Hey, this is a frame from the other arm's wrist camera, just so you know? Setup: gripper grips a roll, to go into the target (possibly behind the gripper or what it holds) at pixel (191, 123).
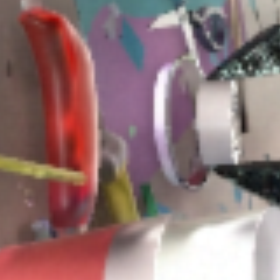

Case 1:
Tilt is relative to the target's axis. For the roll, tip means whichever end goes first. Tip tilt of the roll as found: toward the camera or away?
As found, the tip is tilted 11° toward the camera.
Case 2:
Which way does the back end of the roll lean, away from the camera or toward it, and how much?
Away from the camera, 11 degrees.
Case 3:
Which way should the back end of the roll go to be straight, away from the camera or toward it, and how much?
Toward the camera, 11 degrees.
